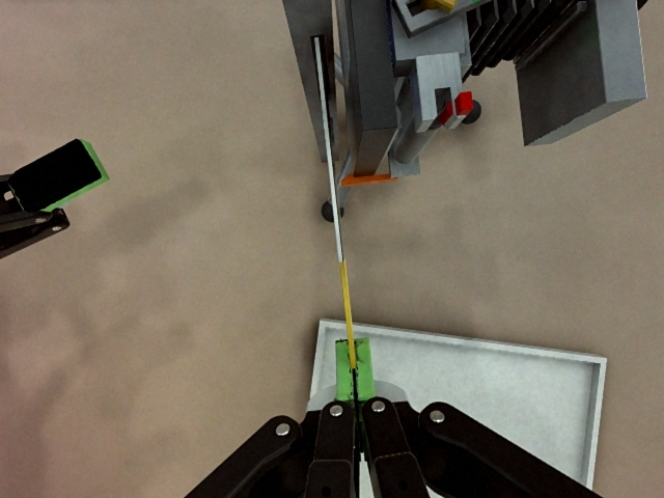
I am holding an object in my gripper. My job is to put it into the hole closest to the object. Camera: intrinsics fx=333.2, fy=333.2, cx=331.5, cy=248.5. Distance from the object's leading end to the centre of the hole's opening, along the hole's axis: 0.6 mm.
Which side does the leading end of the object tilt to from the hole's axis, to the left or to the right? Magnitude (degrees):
0 degrees
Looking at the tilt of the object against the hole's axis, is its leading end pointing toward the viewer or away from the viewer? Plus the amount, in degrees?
0 degrees
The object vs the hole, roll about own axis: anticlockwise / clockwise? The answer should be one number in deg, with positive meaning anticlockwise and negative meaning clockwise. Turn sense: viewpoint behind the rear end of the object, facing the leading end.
1
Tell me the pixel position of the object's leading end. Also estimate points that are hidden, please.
(322, 73)
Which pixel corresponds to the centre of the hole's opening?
(322, 74)
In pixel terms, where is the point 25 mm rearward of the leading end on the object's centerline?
(328, 126)
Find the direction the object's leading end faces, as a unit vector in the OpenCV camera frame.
[-0.11, -0.99, 0.02]
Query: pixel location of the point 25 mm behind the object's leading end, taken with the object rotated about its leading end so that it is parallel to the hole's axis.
(327, 126)
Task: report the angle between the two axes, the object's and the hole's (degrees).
0 degrees
